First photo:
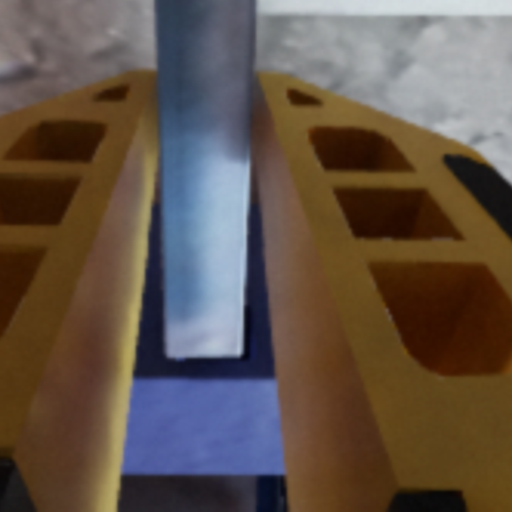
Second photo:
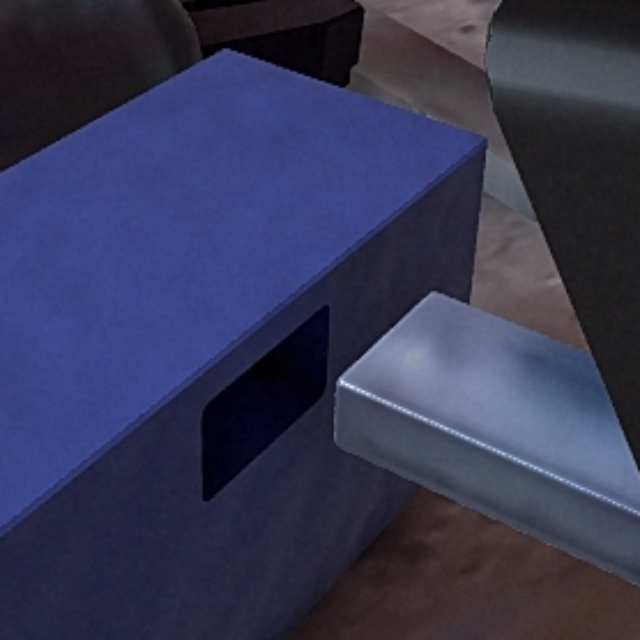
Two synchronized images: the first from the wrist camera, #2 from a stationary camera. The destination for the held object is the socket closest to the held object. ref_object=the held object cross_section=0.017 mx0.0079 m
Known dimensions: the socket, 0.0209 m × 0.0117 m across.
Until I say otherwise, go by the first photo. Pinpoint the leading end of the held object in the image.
(203, 338)

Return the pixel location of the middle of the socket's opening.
(212, 331)

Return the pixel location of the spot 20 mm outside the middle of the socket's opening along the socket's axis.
(212, 274)

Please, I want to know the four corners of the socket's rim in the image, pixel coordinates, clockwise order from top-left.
(172, 305), (251, 306), (256, 359), (168, 359)

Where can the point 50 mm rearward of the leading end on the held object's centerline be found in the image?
(204, 163)

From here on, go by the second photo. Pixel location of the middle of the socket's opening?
(268, 400)

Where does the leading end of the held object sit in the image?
(382, 364)

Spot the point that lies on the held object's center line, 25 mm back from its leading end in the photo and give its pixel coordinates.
(630, 471)

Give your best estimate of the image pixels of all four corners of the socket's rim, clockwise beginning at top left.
(201, 408), (330, 300), (326, 393), (202, 507)

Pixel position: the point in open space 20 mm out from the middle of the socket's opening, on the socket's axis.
(448, 480)

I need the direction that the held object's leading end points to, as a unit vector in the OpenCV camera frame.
[-0.86, -0.34, 0.38]

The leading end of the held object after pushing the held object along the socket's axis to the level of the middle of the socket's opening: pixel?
(283, 322)

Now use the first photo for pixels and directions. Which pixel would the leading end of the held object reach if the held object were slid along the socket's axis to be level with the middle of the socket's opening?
(203, 369)

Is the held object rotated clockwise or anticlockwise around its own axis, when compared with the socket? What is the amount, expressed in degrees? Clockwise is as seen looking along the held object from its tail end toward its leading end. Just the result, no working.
anticlockwise, 1.4 degrees

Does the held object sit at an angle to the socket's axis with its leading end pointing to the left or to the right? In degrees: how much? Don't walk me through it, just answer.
left, 0.4 degrees

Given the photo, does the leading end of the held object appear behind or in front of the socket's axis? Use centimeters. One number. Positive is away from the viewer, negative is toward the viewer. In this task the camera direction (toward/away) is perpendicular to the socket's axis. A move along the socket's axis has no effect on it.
-0.79

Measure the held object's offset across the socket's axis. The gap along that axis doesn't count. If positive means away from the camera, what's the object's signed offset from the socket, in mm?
-7.9 mm
